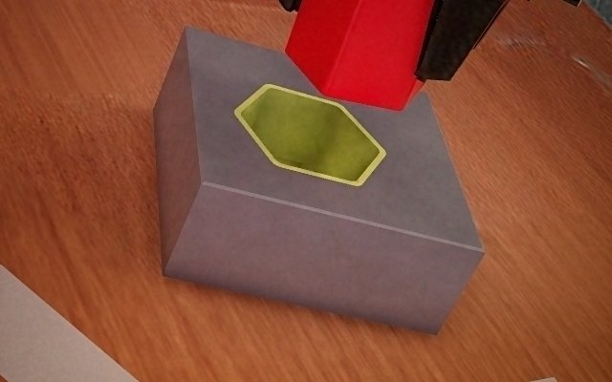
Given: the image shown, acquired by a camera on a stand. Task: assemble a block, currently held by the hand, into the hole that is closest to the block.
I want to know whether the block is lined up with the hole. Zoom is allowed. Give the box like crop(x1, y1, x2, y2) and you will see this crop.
crop(180, 0, 500, 320)
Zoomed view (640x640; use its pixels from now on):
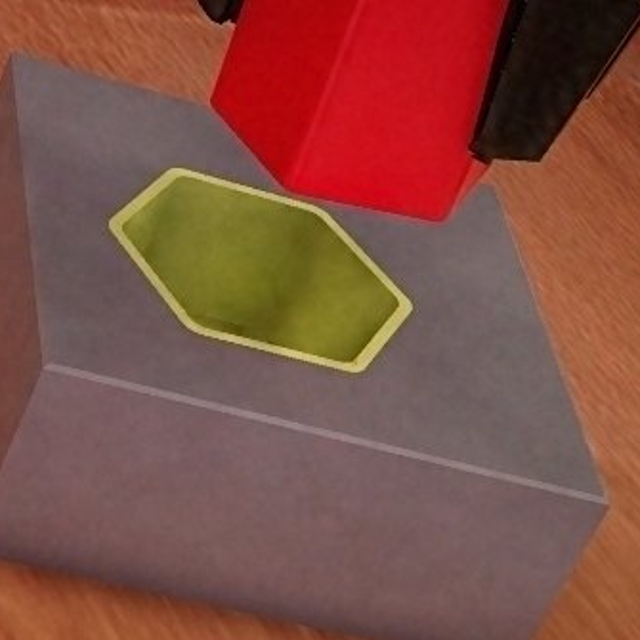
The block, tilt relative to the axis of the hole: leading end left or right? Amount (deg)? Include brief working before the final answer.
Leading end at (348, 134)
20 mm back along its center line: (393, 16)
If it were straight, that would be at (403, 18)
The difference has a component of 9.2 px left
At about 7.14 px/mm, that's 9.2 / 7.14 = 1.3 mm
Its top leans asin(1.3 / 20) = 4° that way, so its leading end points right
=> Right, 4 degrees
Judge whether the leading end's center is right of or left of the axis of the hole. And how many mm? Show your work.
Leading end at (348, 134), hole at (259, 266)
Gap along the axis ≈ 24.2 mm
Pushed straight in, it lands at (285, 267)
Its miss has a component of 23.9 px right
Scale that way ≈ 6.74 px/mm
Offset = 23.9 / 6.74 = 3.5 mm
=> Right, 3.5 mm
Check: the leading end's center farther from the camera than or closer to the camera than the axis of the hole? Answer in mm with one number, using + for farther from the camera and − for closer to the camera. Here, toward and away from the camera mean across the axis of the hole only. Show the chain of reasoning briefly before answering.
Leading end at (348, 134), hole at (259, 266)
Gap along the axis ≈ 24.2 mm
Pushed straight in, it lands at (285, 267)
Its miss has a component of 10.0 px farther from the camera
Scale that way ≈ 3.29 px/mm
Offset = 10.0 / 3.29 = 3.0 mm
=> 3.0
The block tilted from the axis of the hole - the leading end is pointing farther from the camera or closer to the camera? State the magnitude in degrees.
Farther, 2 degrees
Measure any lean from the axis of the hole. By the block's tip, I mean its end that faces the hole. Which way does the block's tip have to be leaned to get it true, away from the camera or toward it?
Toward
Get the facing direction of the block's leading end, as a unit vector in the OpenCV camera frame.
[-0.30, 0.77, 0.56]
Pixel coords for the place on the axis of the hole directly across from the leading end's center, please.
(321, 132)
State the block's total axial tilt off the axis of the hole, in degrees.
4 degrees
